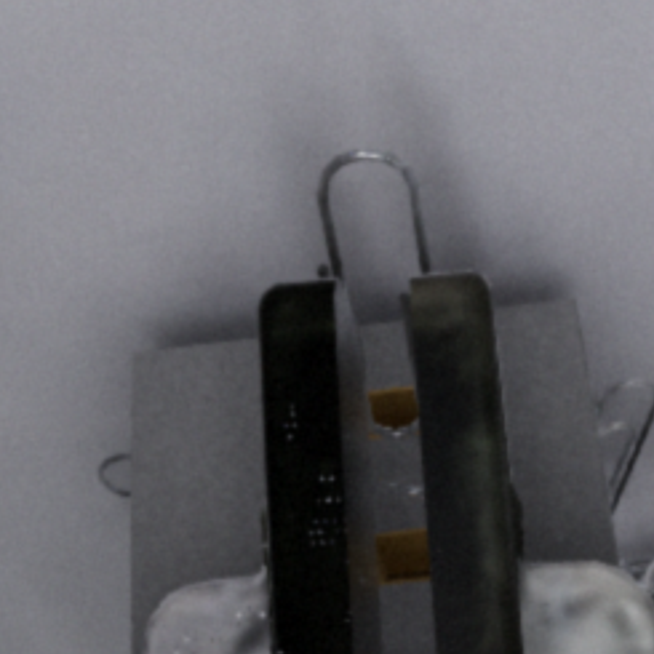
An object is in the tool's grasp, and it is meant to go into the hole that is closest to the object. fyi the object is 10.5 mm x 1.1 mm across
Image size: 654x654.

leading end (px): [416, 493]
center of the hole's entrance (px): [432, 553]
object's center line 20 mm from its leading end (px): [394, 374]
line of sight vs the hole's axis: 20°
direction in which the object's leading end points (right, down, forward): [0.09, 0.78, 0.62]
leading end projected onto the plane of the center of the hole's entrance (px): [428, 532]
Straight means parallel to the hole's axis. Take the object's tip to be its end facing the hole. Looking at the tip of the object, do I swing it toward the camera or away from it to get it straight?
Away
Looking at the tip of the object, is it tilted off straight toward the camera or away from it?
Toward
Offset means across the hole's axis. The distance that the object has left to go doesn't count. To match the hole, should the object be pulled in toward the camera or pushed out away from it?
Pulled in
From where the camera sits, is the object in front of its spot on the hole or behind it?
behind
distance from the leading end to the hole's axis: 2.7 mm
